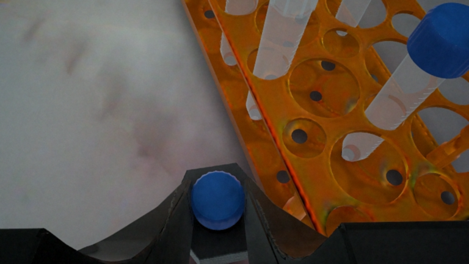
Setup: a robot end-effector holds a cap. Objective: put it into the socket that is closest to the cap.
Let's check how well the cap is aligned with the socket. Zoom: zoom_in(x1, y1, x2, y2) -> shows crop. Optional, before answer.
zoom_in(170, 160, 270, 260)
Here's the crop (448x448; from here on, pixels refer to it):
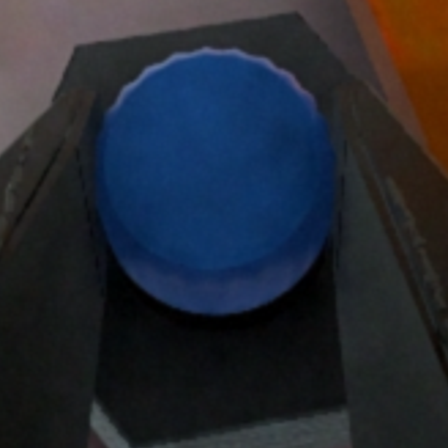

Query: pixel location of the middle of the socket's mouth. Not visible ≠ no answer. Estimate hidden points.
(219, 215)

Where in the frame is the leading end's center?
(217, 195)

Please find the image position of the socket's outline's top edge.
(222, 105)

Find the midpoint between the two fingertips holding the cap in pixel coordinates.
(212, 70)

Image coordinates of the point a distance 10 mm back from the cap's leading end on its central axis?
(213, 167)

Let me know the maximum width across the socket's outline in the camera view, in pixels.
228 px

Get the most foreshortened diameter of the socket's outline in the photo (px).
224 px

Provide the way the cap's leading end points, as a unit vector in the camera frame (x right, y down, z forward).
[-0.01, 0.43, 0.90]

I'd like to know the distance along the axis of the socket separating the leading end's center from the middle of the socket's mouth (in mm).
9.7 mm

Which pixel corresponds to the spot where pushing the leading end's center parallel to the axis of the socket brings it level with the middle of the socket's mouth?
(215, 223)

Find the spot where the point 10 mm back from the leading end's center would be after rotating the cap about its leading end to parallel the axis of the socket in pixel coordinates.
(220, 164)

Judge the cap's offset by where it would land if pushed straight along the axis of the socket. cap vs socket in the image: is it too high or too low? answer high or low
low

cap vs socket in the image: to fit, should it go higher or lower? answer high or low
high
